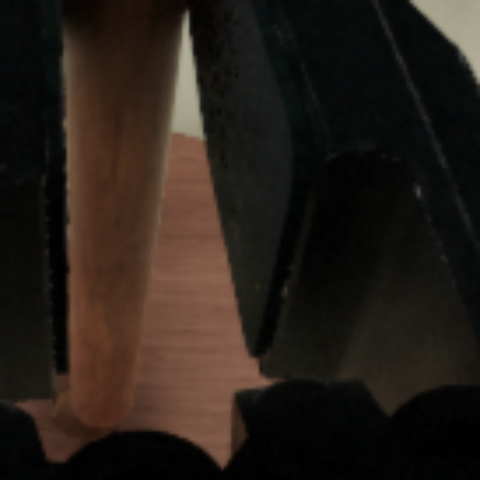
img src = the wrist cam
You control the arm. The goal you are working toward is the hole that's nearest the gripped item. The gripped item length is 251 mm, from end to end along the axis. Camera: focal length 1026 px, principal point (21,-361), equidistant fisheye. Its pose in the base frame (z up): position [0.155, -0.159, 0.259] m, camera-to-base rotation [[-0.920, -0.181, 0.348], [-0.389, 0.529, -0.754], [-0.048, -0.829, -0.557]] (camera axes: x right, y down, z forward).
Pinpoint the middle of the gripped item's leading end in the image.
(102,402)

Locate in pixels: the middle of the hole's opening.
(84,411)

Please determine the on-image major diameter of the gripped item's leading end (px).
60

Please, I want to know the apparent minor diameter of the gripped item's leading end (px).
52

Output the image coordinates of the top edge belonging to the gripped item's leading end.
(101,376)

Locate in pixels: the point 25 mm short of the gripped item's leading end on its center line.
(104,366)

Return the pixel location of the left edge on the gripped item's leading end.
(71,403)

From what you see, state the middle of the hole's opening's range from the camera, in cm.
22.7 cm

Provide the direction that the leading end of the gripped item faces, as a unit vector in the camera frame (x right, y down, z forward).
[0.05, 0.85, 0.52]

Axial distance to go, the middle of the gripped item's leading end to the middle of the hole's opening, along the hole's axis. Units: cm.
Can't tell exactly when looking along the axis: about 0 to 1.1 cm. A side view would help.

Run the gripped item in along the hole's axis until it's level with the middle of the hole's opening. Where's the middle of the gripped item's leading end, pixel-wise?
(101,405)

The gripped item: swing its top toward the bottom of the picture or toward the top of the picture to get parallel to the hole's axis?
down

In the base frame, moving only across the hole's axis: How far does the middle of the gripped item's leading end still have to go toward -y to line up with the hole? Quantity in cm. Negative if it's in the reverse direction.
-0.3

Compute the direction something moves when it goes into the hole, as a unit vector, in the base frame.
[0.00, 0.00, -1.00]

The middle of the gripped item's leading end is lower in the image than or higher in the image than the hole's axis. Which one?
higher

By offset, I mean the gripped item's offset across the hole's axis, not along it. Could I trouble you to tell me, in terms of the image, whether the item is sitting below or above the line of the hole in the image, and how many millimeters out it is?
Above, 1 mm

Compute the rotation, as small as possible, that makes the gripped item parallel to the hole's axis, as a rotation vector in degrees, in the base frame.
[-3, -1, 0]

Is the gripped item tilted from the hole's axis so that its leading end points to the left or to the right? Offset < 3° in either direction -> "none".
none
